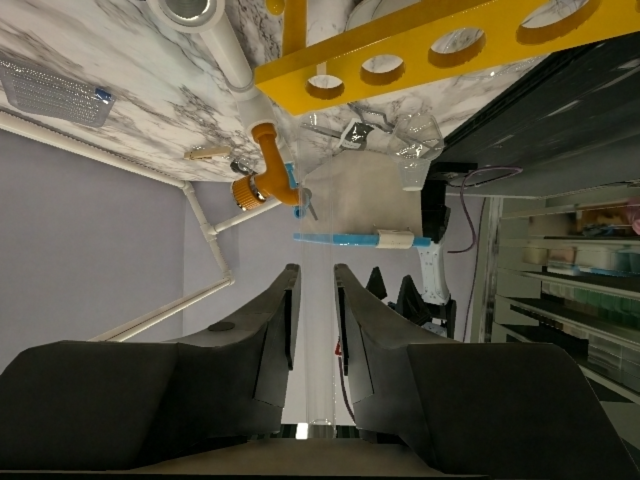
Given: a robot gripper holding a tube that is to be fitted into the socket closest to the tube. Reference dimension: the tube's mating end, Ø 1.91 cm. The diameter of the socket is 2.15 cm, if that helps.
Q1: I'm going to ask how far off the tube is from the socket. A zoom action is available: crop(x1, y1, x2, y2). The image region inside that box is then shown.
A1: crop(250, 0, 470, 220)
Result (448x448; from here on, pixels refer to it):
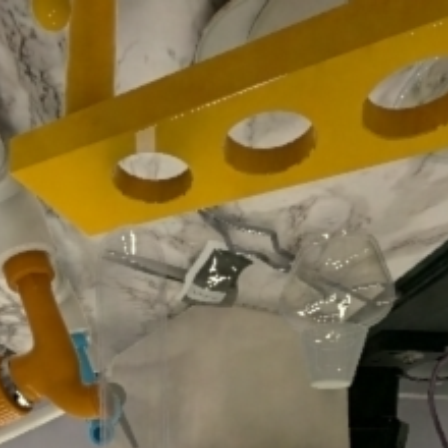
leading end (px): (129, 227)
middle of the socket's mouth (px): (152, 180)
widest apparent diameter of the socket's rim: 80 px
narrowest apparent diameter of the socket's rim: 49 px
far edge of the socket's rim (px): (150, 202)
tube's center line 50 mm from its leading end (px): (134, 410)
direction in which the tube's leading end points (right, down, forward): [-0.02, -0.99, -0.11]
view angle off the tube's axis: 68°
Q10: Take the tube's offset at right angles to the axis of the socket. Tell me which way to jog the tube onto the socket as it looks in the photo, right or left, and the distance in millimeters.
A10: Right, 5.8 millimeters
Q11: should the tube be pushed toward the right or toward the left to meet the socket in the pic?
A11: toward the right
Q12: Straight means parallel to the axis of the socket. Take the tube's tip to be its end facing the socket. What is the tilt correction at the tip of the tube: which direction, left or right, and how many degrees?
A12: Right, 4°
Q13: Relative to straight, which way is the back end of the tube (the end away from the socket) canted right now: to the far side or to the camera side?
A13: Far side
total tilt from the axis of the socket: 7°
